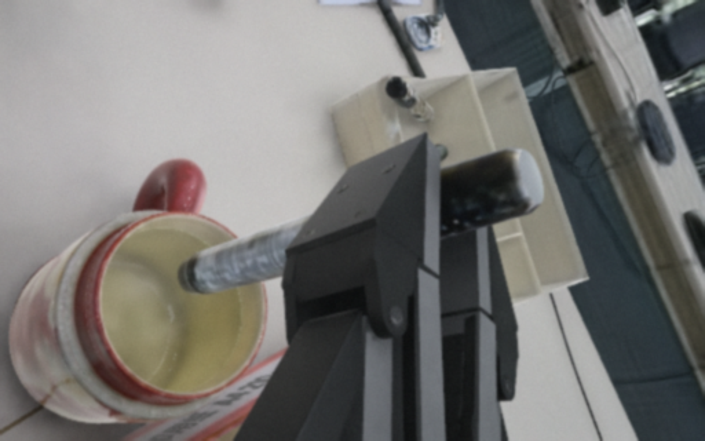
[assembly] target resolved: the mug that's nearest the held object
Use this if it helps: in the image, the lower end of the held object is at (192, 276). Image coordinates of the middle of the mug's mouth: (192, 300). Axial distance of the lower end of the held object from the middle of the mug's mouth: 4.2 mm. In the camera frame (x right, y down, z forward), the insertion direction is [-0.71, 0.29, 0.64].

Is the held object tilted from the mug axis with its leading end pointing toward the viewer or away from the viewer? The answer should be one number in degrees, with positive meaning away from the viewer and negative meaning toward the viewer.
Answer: -1
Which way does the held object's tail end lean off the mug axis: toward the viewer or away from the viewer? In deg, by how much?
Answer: 1° away
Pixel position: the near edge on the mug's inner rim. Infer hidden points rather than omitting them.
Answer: (107, 336)
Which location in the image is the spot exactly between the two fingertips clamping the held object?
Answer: (416, 188)
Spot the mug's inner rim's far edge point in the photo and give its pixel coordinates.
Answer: (258, 272)
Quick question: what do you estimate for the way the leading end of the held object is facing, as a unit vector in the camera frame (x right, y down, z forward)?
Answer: [-0.74, 0.23, 0.63]
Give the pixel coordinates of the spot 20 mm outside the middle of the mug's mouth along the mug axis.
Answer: (218, 290)
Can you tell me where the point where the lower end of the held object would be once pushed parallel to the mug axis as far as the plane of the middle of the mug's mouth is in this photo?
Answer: (187, 278)
